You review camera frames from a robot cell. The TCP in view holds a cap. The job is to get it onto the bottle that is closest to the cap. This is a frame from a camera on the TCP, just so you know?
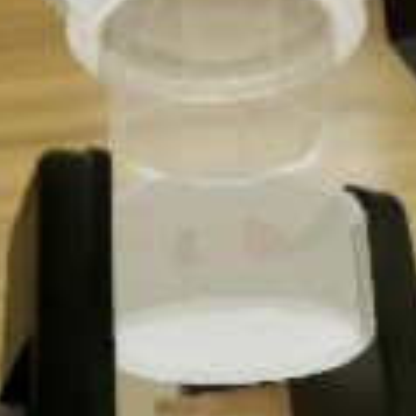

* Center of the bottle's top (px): (218, 142)
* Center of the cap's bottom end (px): (224, 225)
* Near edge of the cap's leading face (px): (222, 165)
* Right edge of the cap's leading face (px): (364, 219)
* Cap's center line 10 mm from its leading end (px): (229, 316)
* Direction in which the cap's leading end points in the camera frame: [-0.01, -0.89, 0.45]
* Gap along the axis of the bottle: 6.6 mm
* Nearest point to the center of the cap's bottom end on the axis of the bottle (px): (221, 202)
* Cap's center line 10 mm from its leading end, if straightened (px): (228, 317)
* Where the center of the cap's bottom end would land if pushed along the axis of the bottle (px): (222, 167)
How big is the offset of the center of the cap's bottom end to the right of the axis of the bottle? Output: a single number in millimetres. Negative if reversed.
0.3
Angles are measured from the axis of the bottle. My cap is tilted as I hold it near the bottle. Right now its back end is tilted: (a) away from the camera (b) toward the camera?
b
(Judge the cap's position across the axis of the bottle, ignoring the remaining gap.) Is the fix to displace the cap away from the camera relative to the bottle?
No
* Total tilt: 2°
